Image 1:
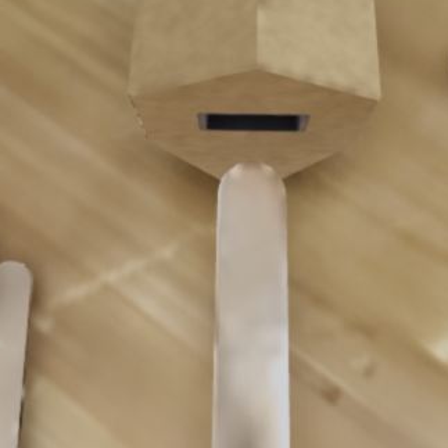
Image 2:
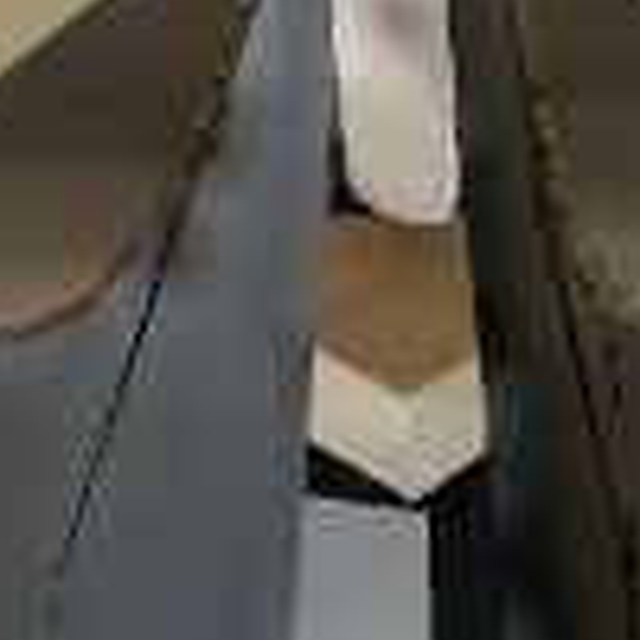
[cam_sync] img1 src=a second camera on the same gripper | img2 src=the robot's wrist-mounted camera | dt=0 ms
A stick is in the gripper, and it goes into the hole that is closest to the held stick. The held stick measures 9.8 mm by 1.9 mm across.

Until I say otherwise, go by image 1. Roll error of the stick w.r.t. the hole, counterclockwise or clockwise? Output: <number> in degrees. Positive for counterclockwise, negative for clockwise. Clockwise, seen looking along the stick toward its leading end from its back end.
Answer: -20
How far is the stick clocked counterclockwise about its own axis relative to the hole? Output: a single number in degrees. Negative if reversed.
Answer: -20
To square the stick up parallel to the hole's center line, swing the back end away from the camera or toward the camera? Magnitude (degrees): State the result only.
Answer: 3° toward
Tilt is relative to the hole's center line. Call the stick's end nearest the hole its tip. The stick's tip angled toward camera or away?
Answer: toward
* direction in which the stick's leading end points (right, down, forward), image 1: [0.00, -0.94, 0.33]
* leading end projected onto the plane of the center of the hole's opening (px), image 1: [253, 106]
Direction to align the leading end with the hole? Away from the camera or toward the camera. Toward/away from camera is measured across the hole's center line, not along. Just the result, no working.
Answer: away
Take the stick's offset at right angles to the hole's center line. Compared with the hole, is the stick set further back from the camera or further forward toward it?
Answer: Further forward
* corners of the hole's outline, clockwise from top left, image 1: [204, 114], [302, 115], [298, 130], [206, 129]
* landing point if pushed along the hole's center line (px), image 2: [405, 246]
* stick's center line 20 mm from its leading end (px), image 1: [251, 309]
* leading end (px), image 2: [403, 211]
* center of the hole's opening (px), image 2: [402, 172]
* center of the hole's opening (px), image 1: [253, 122]
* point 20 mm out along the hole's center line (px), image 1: [252, 251]
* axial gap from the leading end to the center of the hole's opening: 8.5 mm
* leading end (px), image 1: [252, 162]
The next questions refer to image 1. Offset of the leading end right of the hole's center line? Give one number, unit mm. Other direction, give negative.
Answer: 0.0
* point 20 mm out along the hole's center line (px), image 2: [397, 83]
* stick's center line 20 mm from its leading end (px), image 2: [397, 108]
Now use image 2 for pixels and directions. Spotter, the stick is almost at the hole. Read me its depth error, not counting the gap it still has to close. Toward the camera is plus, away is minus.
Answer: +7.0 mm
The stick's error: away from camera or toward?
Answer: Toward the camera.
